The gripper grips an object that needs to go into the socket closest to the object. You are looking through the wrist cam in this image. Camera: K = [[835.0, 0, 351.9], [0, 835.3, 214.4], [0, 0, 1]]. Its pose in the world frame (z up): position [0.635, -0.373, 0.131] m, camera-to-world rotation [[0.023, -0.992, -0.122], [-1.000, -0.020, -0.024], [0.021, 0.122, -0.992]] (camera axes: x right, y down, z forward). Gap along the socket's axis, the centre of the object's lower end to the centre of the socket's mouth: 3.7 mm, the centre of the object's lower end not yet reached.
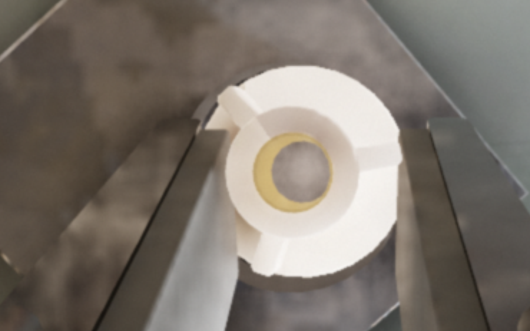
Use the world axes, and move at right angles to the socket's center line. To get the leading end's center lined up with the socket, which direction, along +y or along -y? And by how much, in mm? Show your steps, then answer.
Move right ≈ -1.6 mm, along [0.02, -1.00, 0.00]
Move down in the image ≈ 1.1 mm, along [-1.00, -0.02, 0.00]
y: -1.6 × -1.0 + 1.1 × -0.02 = 1.6 mm
Answer: +y, 1.6 mm
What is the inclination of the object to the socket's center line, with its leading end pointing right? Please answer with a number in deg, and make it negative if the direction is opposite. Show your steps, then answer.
Leading end at (303, 171)
10 mm back along its center line: (297, 172)
If it were straight, that would be at (299, 178)
The difference has a component of 1.6 px left
At about 9.68 px/mm, that's 1.6 / 9.68 = 0.2 mm
Its rear end leans asin(0.2 / 10) = 1° that way, so its leading end points right
Answer: 1
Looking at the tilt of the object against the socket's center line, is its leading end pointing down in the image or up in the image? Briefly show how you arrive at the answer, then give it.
Leading end at (303, 171)
10 mm back along its center line: (297, 172)
If it were straight, that would be at (299, 178)
The difference has a component of 6.4 px up in the image
At about 9.66 px/mm, that's 6.4 / 9.66 = 0.7 mm
Its rear end leans asin(0.7 / 10) = 4° that way, so its leading end points down in the image
Answer: Down
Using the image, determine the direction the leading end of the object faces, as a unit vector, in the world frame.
[-0.07, -0.02, -1.00]
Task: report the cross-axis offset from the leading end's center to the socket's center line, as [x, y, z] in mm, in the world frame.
[-1.2, 1.6, 0.0]
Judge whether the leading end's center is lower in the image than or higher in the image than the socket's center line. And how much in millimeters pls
Higher, 1.1 mm
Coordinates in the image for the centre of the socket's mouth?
(291, 179)
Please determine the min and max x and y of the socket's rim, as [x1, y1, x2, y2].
[175, 62, 405, 292]
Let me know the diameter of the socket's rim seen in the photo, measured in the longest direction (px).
233 px
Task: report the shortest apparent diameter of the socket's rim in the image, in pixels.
229 px
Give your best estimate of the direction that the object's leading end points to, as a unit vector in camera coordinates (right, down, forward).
[0.00, -0.06, 1.00]
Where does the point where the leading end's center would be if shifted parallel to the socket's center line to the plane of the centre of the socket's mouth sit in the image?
(304, 169)
